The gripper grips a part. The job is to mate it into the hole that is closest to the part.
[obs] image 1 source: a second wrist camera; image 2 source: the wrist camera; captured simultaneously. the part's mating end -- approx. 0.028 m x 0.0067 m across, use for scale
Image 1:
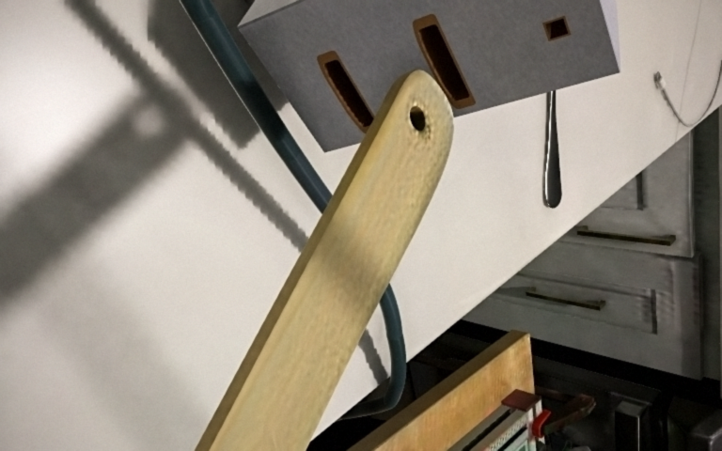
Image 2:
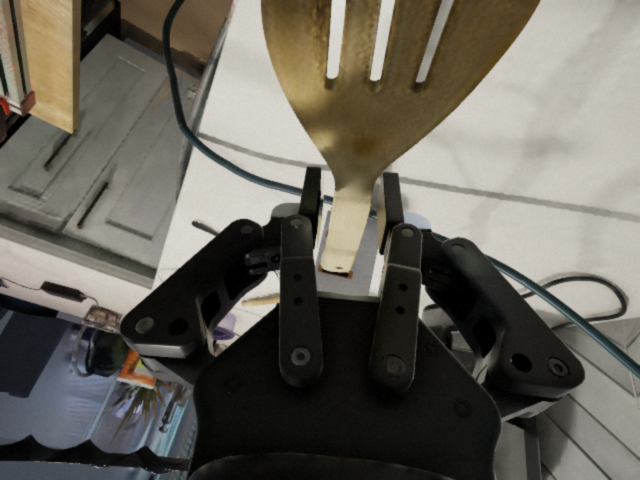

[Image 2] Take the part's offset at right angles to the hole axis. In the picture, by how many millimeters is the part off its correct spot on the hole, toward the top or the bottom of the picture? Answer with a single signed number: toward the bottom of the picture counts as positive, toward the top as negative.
-0.7 mm
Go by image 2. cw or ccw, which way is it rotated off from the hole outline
ccw
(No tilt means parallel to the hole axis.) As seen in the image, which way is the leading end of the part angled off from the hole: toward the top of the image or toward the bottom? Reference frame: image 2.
bottom
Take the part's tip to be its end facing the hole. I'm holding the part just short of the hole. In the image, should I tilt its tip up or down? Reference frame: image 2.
Up
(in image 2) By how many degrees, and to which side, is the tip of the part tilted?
2.4° to the left
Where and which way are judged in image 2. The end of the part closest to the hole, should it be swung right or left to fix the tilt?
It should be swung right.
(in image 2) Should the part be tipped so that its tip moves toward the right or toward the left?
Its tip should move toward the right.
